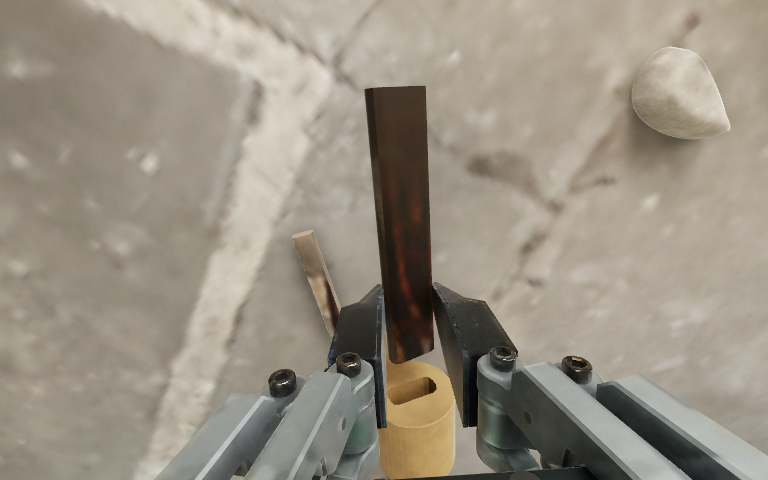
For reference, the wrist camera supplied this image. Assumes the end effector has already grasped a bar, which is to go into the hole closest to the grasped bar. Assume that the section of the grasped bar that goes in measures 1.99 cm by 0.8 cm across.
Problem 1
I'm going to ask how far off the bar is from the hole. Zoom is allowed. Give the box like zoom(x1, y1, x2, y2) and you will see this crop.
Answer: zoom(300, 160, 570, 430)
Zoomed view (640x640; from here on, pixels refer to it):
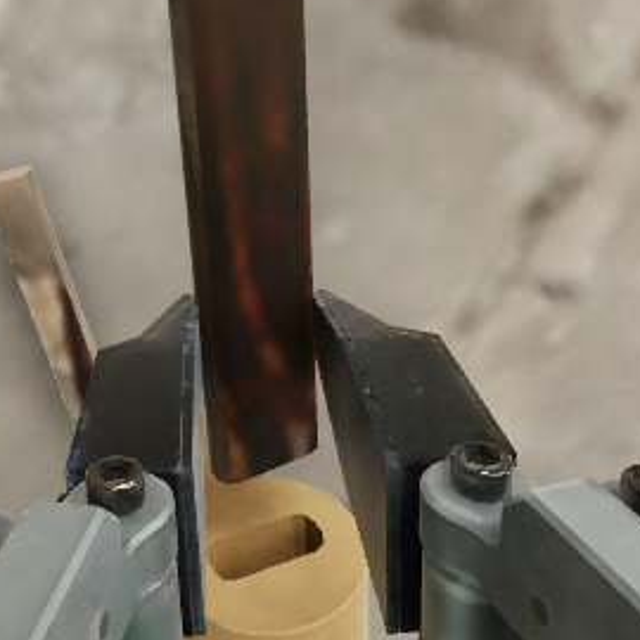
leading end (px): (264, 455)
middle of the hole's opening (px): (265, 545)
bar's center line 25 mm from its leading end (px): (256, 330)
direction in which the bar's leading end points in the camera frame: [0.08, 0.93, 0.35]
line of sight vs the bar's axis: 51°
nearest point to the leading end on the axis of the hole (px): (260, 454)
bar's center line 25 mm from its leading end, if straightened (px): (257, 330)
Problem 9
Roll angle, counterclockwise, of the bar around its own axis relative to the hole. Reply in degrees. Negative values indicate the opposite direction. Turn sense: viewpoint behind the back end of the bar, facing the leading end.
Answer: 6
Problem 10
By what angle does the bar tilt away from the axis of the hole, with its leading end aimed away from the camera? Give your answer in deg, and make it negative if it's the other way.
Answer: 0
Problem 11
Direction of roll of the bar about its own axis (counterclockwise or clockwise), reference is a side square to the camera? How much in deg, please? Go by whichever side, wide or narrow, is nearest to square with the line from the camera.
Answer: 29° counterclockwise
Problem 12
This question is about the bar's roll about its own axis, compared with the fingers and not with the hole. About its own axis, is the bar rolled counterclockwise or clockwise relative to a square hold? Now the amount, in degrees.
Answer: 26° counterclockwise
